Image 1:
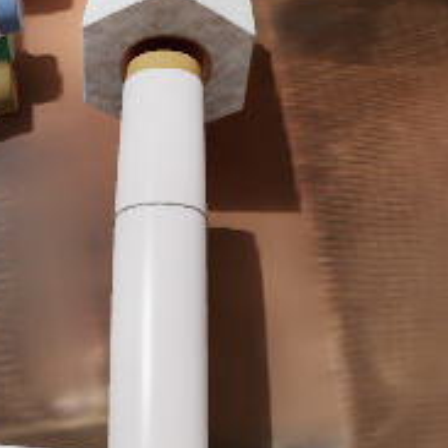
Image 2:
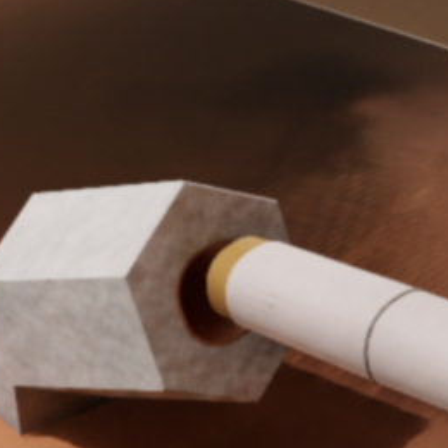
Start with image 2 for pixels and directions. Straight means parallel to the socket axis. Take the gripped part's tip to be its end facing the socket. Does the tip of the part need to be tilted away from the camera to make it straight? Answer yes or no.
yes
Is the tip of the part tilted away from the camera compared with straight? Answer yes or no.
no
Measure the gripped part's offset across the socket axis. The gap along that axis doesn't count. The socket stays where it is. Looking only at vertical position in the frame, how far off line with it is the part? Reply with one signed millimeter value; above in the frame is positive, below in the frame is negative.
+3.1 mm
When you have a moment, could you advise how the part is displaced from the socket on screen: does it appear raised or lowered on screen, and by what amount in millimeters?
Raised, 3.1 mm
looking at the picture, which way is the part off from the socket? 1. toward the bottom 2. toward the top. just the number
2
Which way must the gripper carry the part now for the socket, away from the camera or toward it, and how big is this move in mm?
Away from the camera, 1.7 mm.
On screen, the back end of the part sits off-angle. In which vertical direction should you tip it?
Up
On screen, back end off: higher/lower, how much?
Lower, 17°
